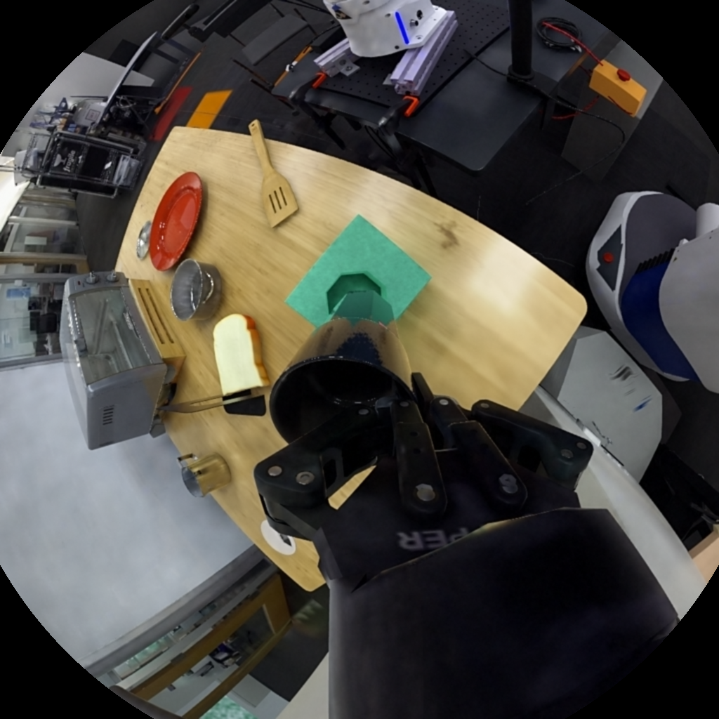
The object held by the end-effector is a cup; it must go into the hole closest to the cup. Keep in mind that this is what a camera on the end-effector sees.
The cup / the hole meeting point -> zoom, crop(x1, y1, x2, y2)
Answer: crop(260, 240, 470, 450)
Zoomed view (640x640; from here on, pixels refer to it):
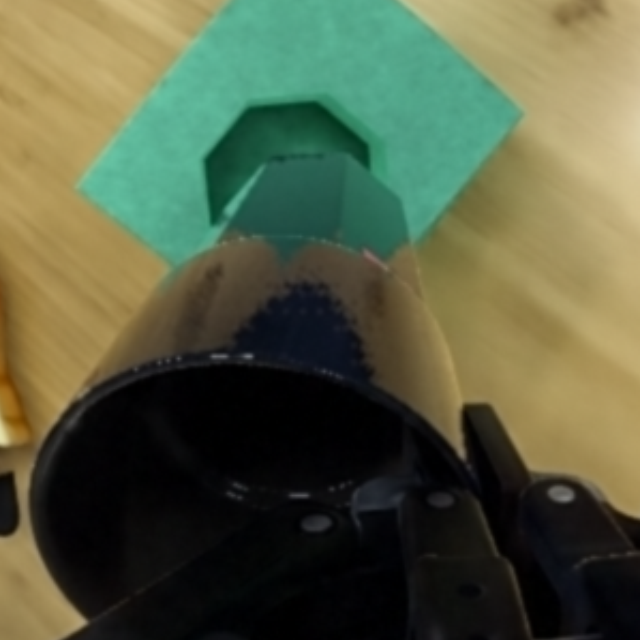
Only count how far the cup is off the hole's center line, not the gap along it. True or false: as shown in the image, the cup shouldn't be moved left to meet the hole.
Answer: False
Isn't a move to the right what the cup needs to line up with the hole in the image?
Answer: No
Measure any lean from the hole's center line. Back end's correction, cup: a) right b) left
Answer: a
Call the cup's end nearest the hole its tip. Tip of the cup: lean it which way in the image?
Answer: Left
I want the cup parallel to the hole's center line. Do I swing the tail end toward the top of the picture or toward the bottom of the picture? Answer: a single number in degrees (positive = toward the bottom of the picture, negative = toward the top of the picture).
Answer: -18.5
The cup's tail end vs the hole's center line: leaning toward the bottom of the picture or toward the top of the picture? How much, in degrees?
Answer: 18.5° down
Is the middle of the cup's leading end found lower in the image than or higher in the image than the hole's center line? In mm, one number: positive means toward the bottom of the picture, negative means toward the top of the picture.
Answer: +13.2
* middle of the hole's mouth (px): (296, 188)
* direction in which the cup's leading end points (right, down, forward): [0.09, -0.52, 0.85]
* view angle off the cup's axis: 23.7°
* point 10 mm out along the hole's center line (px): (298, 189)
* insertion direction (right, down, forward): [-0.07, -0.23, 0.97]
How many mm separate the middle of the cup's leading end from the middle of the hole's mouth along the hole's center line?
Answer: Unclear from nearly end-on: probably 12 to 40 mm. A side view would help.
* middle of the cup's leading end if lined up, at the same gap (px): (302, 190)
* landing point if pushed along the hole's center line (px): (308, 229)
